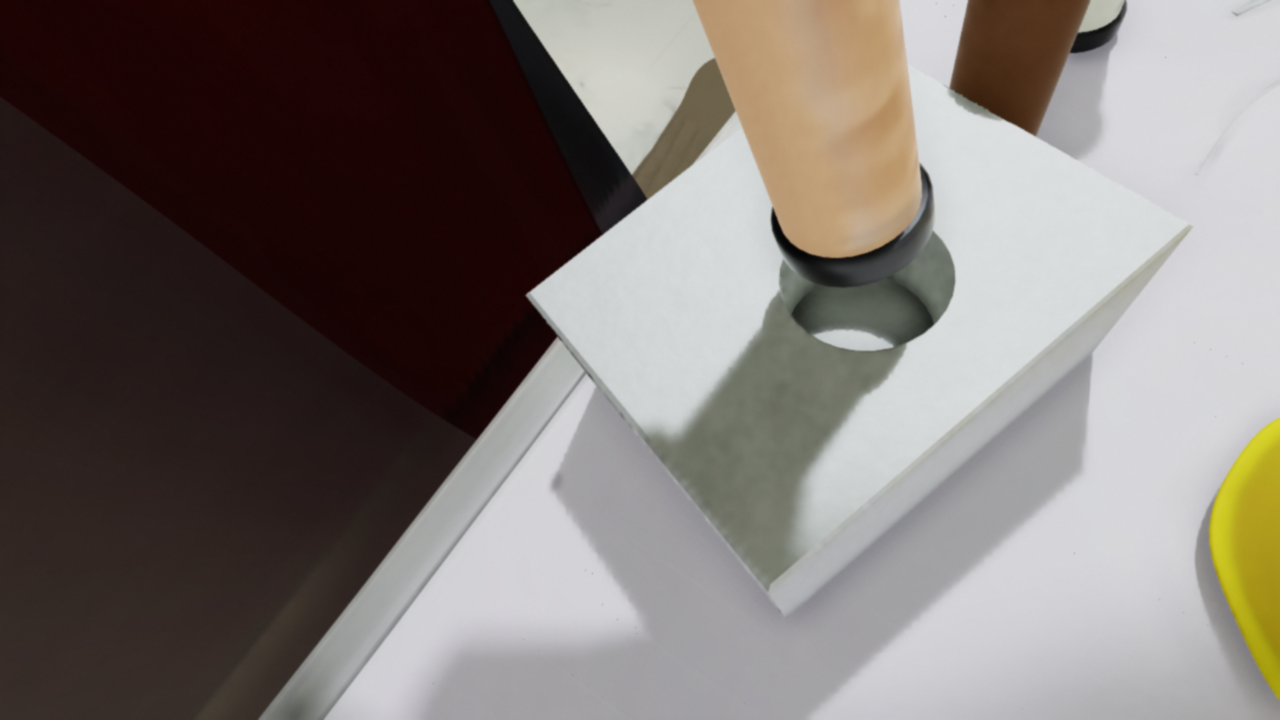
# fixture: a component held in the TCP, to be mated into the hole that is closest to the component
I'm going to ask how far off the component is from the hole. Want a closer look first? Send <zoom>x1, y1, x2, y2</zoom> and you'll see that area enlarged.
<zoom>500, 0, 1090, 590</zoom>
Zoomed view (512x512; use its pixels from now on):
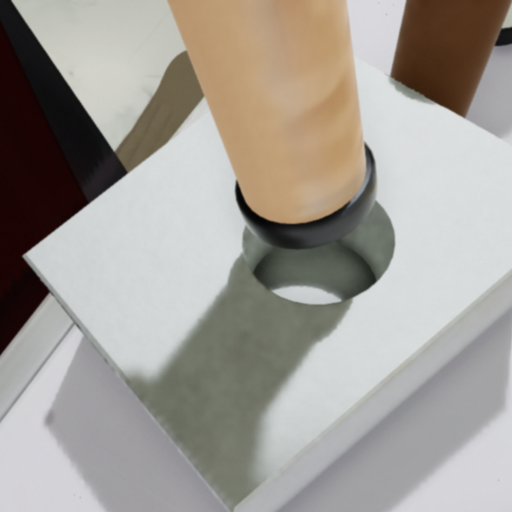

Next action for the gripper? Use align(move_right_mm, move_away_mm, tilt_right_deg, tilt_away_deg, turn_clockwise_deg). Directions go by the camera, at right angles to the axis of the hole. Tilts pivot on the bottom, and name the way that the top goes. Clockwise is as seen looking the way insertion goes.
align(1.7, 0.3, 9, -2, 0)

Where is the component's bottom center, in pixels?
[306, 196]

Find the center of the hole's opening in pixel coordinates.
[315, 238]

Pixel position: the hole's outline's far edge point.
[319, 179]

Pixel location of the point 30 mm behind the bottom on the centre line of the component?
[266, 12]

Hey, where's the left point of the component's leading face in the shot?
[241, 202]

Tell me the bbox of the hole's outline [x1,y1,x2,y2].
[242, 179, 395, 304]

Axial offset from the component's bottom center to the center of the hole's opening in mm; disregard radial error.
11.5 mm

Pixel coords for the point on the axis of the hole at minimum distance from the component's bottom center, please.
[319, 195]

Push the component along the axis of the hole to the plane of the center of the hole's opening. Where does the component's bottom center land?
[304, 240]

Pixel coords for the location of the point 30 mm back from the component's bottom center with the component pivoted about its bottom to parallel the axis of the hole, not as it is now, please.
[316, 11]

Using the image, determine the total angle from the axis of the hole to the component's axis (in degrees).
10°
